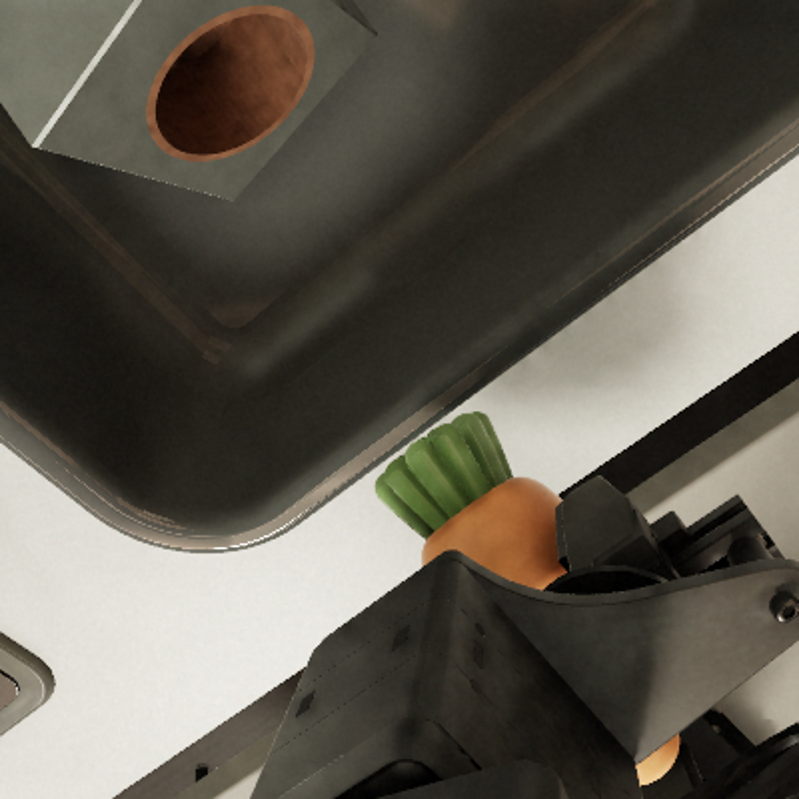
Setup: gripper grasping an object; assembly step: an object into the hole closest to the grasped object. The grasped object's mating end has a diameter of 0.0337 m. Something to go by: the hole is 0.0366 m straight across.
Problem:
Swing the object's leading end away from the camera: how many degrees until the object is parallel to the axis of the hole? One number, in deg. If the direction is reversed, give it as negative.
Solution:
0
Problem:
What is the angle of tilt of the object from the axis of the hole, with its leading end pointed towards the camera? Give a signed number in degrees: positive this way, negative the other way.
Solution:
0
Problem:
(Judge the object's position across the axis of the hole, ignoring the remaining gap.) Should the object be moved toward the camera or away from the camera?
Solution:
toward the camera
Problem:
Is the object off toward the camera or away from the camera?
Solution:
away from the camera
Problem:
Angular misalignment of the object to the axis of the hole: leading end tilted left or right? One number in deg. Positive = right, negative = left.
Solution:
0
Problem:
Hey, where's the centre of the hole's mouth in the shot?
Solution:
x=234, y=89
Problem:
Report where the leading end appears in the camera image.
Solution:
x=419, y=438
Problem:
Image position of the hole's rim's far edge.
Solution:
x=262, y=133
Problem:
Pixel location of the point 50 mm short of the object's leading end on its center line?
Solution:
x=546, y=617
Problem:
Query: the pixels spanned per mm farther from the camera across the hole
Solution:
3.1
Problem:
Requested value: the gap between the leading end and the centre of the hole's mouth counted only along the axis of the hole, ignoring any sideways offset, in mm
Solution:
81 mm
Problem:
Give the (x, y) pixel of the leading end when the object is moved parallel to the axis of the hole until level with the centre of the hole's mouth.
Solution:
x=224, y=169
